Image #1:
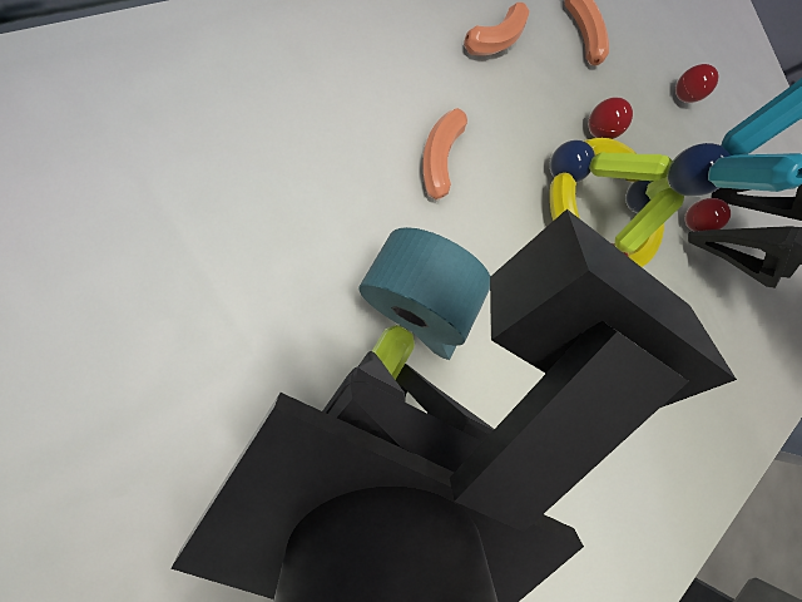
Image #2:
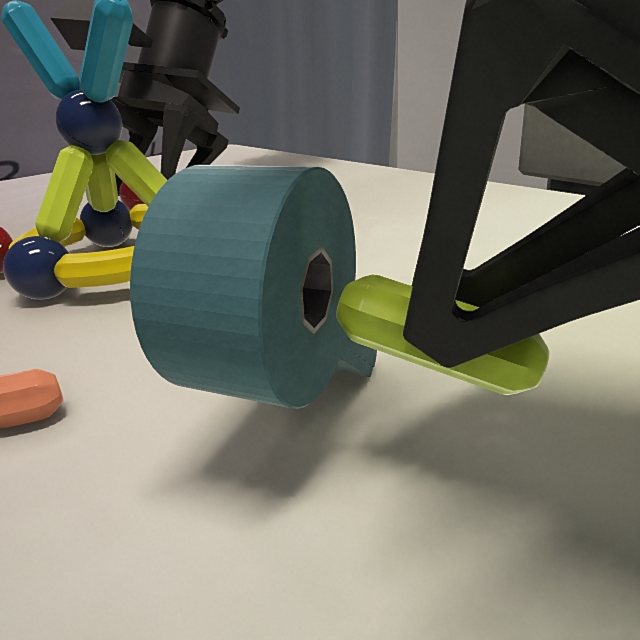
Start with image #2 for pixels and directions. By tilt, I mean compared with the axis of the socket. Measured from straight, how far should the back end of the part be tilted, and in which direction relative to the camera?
8°, toward the camera
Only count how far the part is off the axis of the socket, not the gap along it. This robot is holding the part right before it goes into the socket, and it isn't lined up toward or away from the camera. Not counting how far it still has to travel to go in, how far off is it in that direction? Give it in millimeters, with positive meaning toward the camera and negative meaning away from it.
-2.8 mm
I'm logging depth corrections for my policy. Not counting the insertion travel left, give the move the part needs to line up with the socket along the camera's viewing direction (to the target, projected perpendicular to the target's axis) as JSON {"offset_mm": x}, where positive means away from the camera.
{"offset_mm": -2.8}
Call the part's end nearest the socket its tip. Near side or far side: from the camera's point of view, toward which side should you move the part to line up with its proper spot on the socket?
Near side
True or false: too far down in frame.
True
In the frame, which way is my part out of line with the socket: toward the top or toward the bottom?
bottom
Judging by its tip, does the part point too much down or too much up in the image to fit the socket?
up
